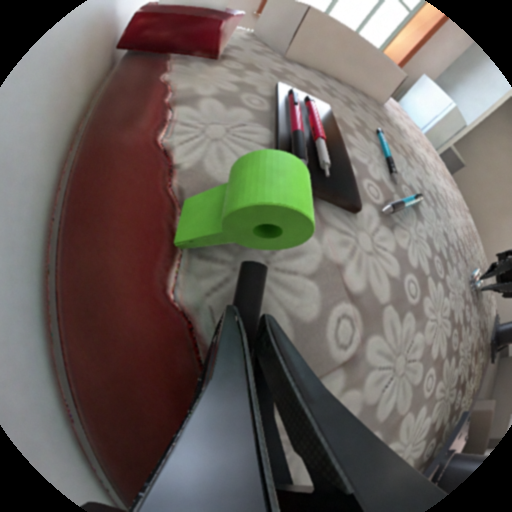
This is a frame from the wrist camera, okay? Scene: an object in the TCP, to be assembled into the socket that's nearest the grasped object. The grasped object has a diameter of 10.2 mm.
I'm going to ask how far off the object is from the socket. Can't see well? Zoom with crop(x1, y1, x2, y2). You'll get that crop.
crop(200, 190, 350, 340)
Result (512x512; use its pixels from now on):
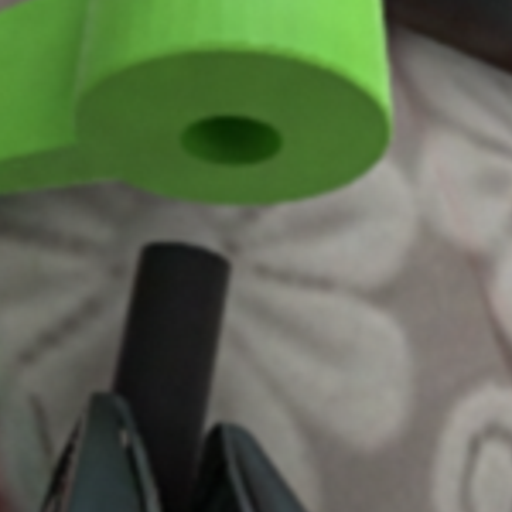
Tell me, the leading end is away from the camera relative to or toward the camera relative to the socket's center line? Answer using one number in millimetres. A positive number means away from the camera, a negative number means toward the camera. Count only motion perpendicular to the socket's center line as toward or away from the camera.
5.2
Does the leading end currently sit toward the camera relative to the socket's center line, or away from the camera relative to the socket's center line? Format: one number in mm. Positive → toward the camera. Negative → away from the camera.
-5.2
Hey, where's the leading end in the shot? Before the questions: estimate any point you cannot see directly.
[185, 260]
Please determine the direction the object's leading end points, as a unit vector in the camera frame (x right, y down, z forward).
[0.17, -0.91, 0.38]
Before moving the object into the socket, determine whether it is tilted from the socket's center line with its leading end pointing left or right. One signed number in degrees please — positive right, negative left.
7
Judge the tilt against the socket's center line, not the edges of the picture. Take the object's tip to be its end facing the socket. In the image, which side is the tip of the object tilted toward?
Right
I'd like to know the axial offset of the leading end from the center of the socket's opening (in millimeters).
11.8 mm
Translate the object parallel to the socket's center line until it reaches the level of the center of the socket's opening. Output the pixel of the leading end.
[191, 162]
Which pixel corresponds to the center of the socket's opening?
[231, 142]
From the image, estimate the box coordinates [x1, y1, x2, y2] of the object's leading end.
[139, 241, 232, 276]
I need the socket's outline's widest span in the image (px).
104 px
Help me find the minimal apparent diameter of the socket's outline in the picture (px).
50 px
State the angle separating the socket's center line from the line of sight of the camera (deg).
61 degrees
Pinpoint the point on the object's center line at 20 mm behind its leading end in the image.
[150, 444]
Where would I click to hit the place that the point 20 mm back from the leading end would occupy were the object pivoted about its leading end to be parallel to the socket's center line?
[173, 447]
